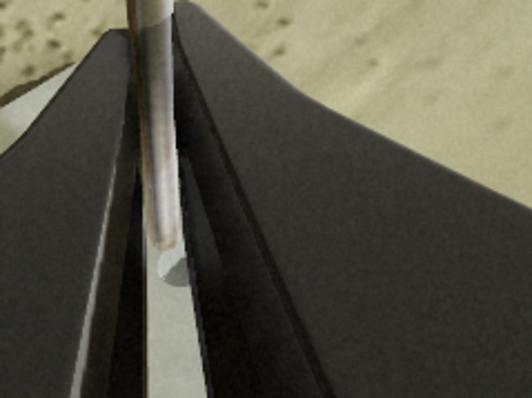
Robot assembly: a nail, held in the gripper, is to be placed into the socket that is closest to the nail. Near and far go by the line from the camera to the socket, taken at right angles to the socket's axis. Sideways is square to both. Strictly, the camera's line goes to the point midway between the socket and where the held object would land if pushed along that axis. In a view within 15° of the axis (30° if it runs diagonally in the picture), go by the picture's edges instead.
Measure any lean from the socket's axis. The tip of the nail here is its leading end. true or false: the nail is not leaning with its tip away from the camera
false
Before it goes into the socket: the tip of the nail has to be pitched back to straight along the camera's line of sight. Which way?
Toward the lens
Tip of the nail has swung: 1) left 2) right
1
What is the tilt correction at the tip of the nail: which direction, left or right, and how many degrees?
Right, 10°
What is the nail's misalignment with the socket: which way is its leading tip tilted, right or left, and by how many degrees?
Left, 10 degrees
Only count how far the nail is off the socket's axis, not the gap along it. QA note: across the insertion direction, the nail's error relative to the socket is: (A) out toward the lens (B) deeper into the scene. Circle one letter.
A
